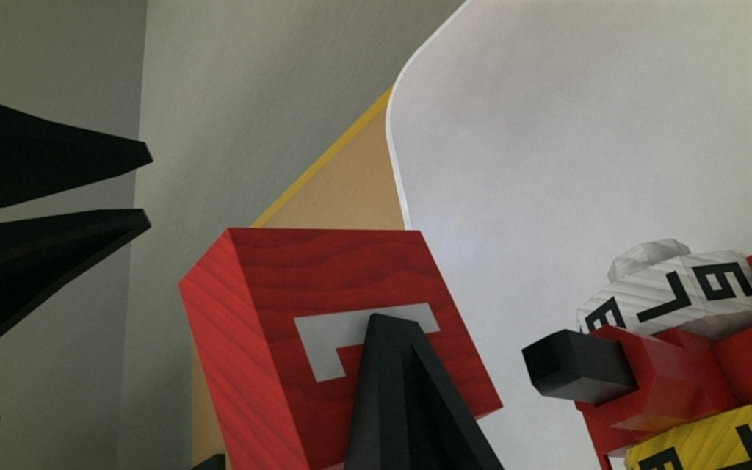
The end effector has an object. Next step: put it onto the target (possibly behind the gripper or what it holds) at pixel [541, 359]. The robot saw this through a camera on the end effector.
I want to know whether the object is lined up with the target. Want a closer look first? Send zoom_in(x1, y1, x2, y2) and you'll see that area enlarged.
zoom_in(210, 70, 610, 470)
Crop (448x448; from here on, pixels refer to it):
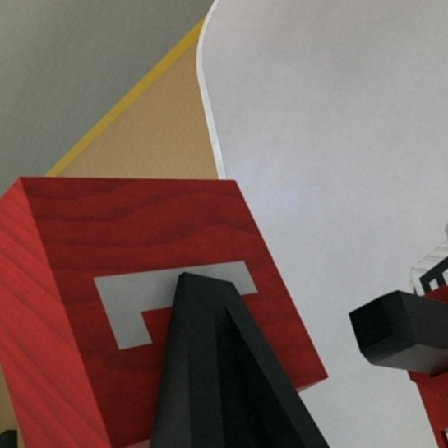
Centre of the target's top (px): (370, 323)
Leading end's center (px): (245, 295)
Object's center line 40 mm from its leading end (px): (74, 323)
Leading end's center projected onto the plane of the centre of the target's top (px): (339, 314)

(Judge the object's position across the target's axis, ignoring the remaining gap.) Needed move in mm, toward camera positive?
8 mm

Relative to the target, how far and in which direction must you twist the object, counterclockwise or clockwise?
Twist it 6.1° clockwise.

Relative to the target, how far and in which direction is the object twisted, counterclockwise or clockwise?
It's twisted 6.1° counterclockwise.

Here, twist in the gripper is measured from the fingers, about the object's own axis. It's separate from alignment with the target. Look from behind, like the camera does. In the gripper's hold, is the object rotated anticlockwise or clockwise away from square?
It's rotated anticlockwise by 5.4 degrees.

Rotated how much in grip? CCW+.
+5.4°

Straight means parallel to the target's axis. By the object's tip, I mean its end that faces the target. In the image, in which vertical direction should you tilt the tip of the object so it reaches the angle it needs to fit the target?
Down

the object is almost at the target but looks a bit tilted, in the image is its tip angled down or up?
its tip is angled up.

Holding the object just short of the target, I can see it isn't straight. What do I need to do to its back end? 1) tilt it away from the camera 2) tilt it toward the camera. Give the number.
1

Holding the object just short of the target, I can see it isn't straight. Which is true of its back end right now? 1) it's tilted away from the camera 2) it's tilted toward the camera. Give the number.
2
